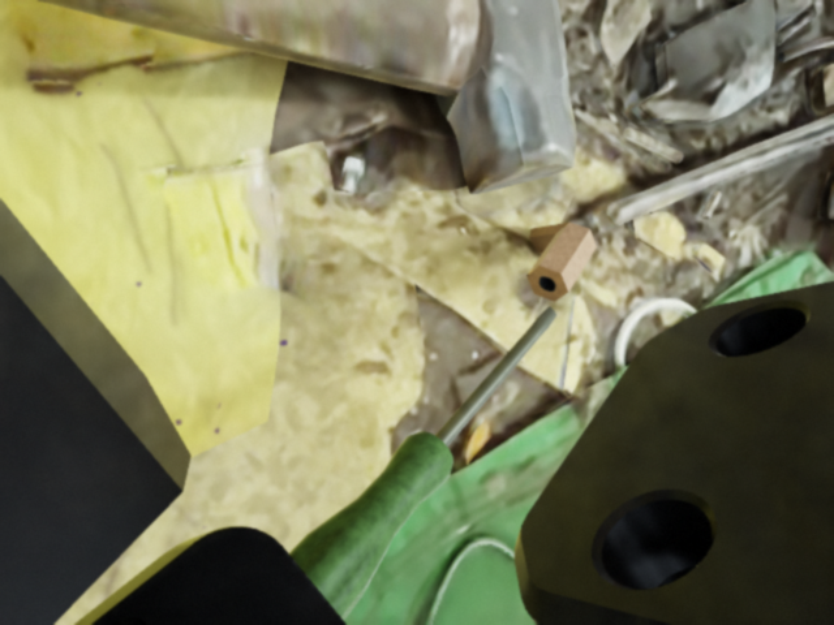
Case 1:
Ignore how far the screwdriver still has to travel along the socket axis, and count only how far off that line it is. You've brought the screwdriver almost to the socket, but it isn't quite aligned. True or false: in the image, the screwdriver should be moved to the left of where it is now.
True
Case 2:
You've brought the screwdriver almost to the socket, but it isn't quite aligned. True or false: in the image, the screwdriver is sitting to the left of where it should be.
False
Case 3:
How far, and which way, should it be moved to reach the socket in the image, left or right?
6.9 mm left
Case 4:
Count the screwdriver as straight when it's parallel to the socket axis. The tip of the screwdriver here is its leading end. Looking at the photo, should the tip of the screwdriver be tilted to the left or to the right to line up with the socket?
To the left.
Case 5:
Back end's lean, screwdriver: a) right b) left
b
